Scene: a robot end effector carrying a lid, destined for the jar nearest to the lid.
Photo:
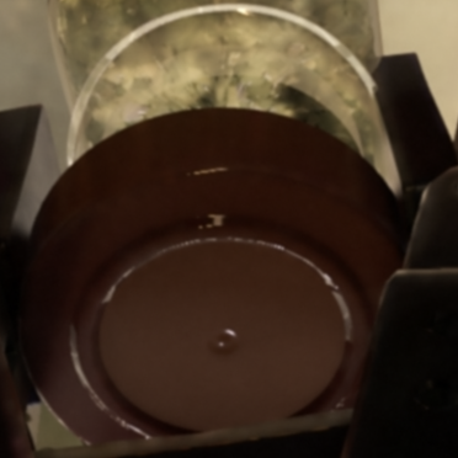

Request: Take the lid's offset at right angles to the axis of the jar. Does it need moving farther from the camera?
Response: No.
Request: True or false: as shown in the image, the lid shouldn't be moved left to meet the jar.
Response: True
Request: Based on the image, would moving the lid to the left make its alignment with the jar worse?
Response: Yes
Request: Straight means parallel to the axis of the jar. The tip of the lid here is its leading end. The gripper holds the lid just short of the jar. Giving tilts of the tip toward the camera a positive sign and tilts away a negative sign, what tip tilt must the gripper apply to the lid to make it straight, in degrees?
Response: -2°
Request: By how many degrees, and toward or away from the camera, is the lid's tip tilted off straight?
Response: 2 degrees, toward the camera.
